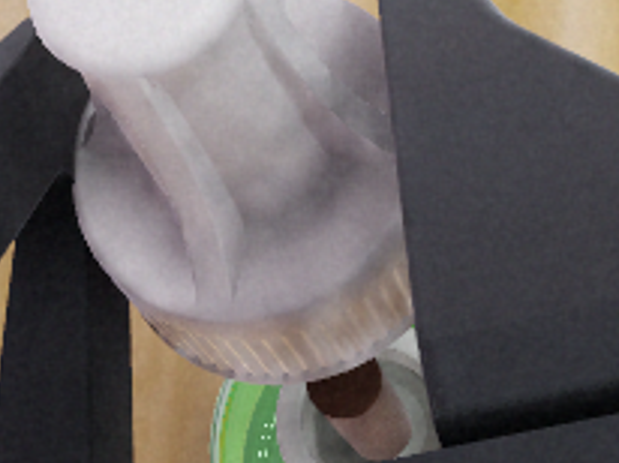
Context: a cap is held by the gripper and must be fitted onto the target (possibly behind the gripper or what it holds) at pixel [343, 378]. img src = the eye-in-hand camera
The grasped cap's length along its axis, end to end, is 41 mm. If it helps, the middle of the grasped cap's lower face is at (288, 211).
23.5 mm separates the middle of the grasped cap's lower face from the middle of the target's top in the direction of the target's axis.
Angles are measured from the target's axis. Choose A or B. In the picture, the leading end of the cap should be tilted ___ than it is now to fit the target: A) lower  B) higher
B
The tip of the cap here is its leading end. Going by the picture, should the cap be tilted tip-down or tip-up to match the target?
tip-up
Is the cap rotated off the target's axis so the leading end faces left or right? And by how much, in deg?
5.7 degrees right
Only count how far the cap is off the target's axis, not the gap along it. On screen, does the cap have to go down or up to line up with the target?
Down
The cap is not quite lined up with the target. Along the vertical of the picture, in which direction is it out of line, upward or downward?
Upward
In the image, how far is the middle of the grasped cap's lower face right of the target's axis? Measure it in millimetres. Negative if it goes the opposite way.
-1.4
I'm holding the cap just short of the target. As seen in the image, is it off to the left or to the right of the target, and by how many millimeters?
To the left, 1.4 mm
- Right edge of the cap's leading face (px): (464, 195)
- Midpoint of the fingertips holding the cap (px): (242, 27)
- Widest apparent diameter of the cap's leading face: 355 px
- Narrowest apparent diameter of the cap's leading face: 318 px
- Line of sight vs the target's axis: 11.3 degrees
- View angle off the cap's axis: 27.3 degrees
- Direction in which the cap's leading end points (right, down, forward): [0.28, 0.53, 0.80]
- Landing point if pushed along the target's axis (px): (325, 272)
